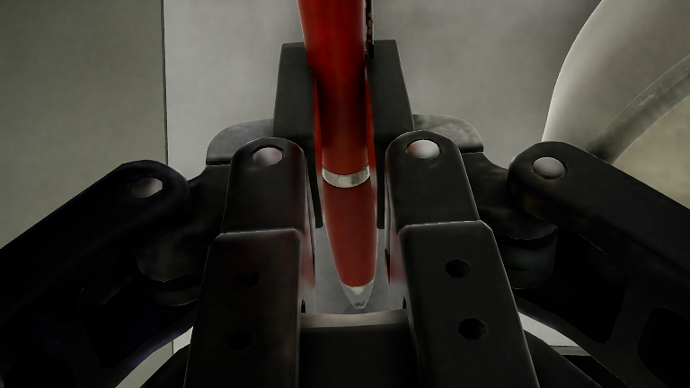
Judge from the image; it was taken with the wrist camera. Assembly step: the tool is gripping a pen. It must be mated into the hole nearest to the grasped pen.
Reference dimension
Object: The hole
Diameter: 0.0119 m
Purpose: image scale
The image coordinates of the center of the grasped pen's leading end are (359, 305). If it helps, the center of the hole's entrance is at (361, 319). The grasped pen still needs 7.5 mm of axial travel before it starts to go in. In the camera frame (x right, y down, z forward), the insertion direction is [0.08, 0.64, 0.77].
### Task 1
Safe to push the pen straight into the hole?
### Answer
No. Tilt the pen's back end 6 degrees towards the camera, pivoting on its leading end. Then guide it straight in.
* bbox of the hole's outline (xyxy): [340, 301, 381, 338]
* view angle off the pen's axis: 37 degrees
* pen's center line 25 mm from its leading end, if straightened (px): (353, 255)
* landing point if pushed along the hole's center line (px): (361, 318)
